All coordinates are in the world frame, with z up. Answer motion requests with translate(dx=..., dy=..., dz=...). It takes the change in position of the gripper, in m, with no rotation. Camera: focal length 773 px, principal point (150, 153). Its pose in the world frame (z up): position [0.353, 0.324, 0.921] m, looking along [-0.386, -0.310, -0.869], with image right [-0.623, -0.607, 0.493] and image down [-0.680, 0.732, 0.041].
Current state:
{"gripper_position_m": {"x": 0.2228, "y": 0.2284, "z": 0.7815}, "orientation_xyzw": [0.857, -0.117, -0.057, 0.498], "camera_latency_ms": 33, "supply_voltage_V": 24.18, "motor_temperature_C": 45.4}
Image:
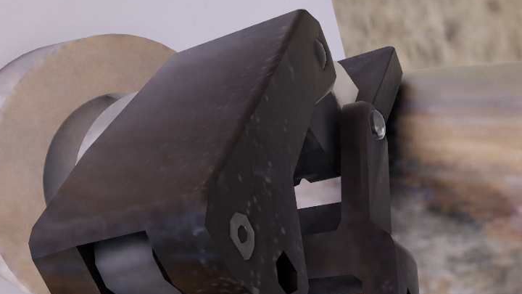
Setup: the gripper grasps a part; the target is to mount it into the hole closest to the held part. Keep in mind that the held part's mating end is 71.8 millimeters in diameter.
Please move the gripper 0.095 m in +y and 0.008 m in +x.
translate(dx=0.0080, dy=0.0950, dz=0.0000)
